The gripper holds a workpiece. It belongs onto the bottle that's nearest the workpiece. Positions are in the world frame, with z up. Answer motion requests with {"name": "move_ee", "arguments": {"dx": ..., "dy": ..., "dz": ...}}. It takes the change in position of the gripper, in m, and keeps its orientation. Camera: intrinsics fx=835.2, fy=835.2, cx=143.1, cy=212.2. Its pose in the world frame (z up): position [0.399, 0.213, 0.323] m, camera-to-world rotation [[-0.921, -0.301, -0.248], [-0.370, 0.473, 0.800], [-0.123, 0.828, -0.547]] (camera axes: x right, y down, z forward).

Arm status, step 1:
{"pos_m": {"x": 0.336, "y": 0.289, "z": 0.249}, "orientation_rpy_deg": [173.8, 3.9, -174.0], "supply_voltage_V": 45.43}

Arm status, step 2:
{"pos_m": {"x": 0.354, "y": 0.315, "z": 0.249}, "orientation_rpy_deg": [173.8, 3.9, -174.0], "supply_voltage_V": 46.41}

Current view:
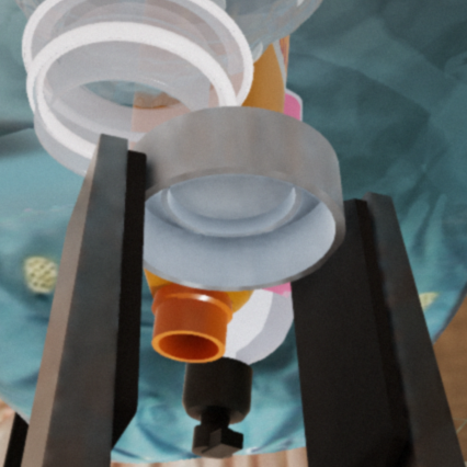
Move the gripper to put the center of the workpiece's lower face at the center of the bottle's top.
{"name": "move_ee", "arguments": {"dx": 0.017, "dy": 0.004, "dz": -0.004}}
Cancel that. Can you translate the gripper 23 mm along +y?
{"name": "move_ee", "arguments": {"dx": 0.000, "dy": 0.023, "dz": 0.000}}
